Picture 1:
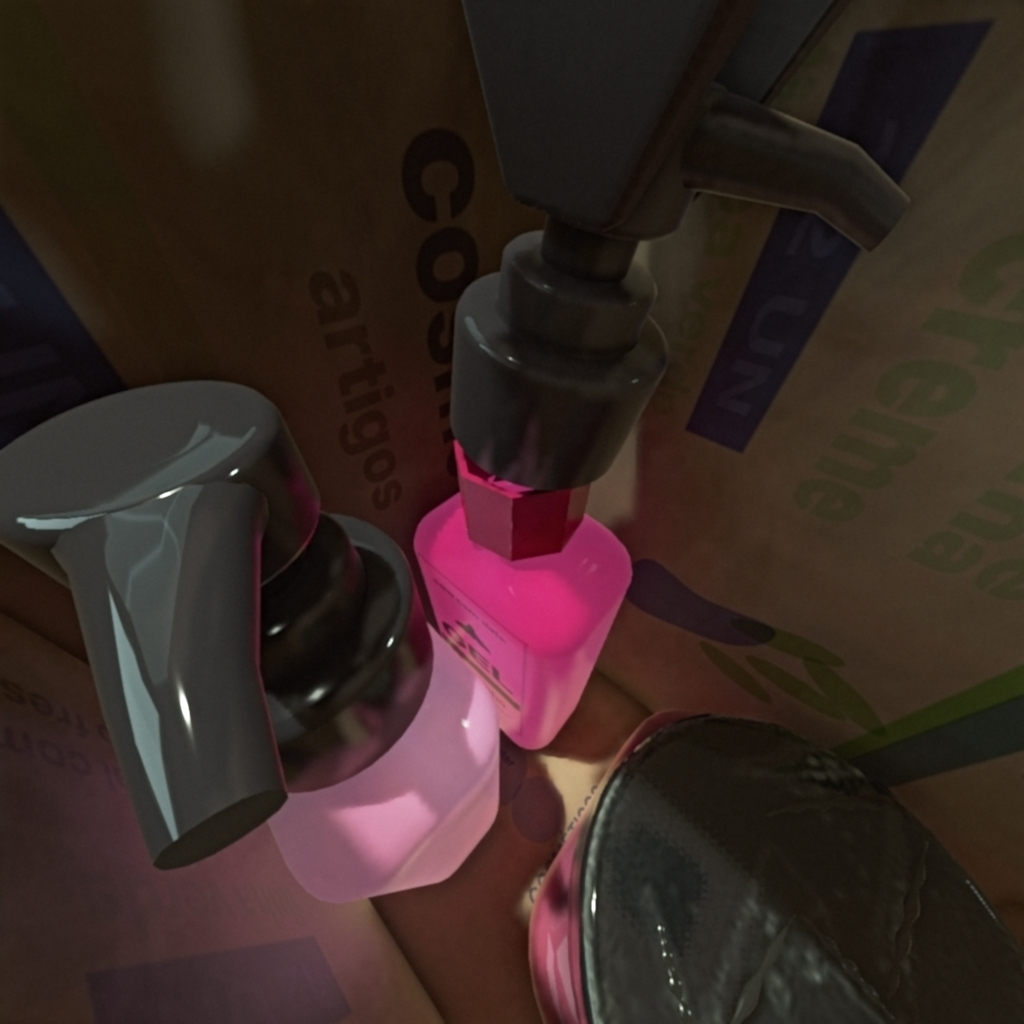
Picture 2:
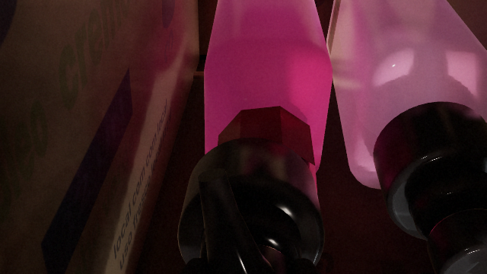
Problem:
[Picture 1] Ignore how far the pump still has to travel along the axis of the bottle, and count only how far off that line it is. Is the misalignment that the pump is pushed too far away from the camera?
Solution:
Yes
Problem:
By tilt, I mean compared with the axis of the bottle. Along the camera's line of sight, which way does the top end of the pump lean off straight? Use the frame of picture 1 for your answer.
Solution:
Toward the camera
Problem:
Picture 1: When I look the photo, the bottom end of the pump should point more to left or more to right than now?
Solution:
right
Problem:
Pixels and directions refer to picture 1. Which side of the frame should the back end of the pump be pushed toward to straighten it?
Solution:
Left
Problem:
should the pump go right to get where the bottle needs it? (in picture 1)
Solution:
no
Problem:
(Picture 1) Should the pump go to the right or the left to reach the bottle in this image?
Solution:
The left
